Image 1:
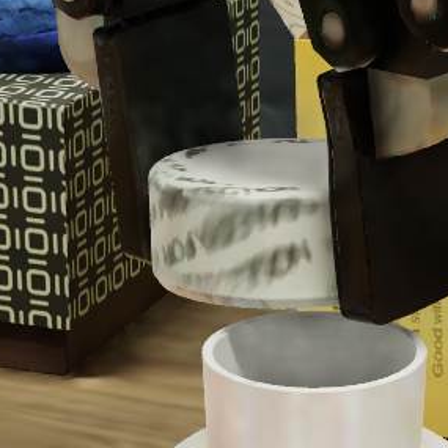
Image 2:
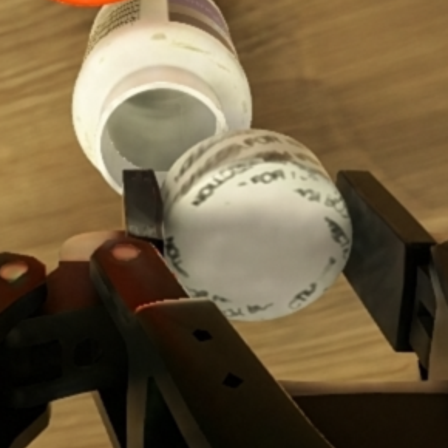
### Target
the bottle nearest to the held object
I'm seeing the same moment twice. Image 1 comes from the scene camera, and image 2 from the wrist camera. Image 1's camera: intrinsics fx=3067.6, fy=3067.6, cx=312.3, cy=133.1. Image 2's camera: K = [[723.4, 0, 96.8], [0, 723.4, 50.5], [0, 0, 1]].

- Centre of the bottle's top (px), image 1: (314, 349)
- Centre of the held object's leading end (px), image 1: (286, 277)
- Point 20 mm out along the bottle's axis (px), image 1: (314, 212)
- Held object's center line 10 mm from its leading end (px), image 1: (285, 210)
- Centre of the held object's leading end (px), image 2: (243, 202)
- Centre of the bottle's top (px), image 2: (162, 147)
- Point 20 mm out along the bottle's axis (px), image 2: (163, 189)
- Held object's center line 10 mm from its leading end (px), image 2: (251, 227)
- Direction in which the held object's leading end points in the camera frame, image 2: [0.00, -0.35, 0.94]
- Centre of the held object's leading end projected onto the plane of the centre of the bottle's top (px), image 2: (241, 196)
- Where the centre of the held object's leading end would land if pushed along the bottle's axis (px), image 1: (286, 295)
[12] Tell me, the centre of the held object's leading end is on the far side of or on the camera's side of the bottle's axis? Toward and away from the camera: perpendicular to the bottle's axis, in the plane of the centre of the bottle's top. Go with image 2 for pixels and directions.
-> Far side
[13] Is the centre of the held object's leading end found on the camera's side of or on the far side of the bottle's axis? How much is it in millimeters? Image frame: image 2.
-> 14.8 mm to the far side
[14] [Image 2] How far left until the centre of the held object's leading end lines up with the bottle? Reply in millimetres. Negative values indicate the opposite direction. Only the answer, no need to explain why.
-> 16.2
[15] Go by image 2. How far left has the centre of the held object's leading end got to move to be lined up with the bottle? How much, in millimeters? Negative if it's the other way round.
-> 16.2
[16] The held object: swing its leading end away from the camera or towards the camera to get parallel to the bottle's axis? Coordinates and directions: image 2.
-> Away
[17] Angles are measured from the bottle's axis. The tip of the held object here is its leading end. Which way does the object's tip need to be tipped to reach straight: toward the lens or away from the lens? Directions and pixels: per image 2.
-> Away from the lens, by 4°.
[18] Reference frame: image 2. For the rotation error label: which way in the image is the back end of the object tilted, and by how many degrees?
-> Right, 3°
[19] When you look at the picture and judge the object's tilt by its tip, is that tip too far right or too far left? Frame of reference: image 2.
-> The tip is too far left.
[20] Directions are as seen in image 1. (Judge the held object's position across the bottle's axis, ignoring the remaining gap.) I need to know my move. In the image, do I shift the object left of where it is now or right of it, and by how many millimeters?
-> Right of it, 4.0 mm
